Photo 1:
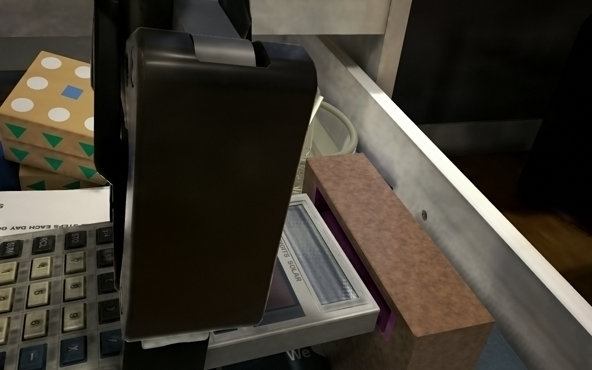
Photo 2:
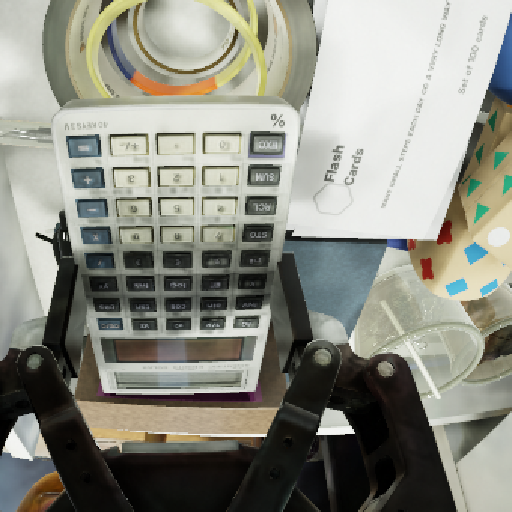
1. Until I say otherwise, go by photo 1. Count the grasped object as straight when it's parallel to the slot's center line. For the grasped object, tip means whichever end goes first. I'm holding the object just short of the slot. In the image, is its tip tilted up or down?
Up
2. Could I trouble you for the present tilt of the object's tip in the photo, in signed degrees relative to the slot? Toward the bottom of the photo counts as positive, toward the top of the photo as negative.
-2°
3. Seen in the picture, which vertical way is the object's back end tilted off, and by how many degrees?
Down, 2°
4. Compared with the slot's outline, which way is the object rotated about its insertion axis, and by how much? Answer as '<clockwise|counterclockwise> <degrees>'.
counterclockwise 3
